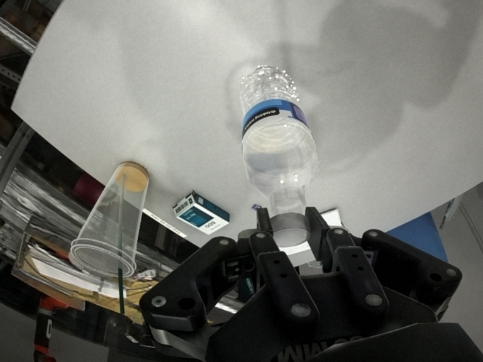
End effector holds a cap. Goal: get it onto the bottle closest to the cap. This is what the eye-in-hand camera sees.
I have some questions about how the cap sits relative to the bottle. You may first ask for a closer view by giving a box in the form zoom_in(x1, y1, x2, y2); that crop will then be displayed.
zoom_in(230, 170, 330, 270)
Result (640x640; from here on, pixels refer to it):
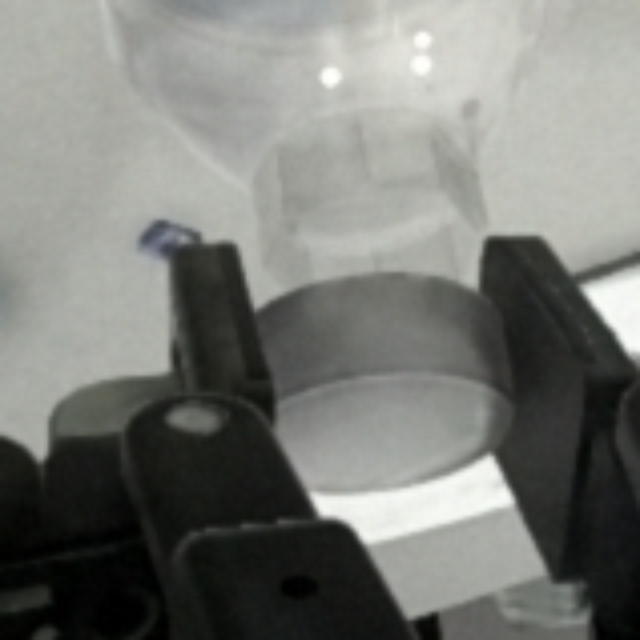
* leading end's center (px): (363, 339)
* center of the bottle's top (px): (376, 248)
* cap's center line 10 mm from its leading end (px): (373, 424)
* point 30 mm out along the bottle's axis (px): (413, 496)
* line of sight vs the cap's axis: 62°
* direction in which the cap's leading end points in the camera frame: [-0.01, -0.78, 0.62]
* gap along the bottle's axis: 7 mm
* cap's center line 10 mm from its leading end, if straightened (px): (374, 419)
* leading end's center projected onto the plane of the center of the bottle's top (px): (355, 287)
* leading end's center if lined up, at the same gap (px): (384, 301)
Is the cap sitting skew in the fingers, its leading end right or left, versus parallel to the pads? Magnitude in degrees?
0°
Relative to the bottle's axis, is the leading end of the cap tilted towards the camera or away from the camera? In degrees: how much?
6° towards
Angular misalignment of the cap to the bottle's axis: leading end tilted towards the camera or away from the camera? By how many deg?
6° towards
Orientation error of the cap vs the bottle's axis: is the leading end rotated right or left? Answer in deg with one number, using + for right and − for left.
+1
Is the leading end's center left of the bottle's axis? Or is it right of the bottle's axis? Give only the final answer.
left
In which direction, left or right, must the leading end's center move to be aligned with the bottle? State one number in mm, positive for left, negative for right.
-3
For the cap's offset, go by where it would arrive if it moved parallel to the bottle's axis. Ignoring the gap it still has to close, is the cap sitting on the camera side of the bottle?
No
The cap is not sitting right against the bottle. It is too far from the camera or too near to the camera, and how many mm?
Too far from the camera, by 6 mm.
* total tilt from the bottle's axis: 6°
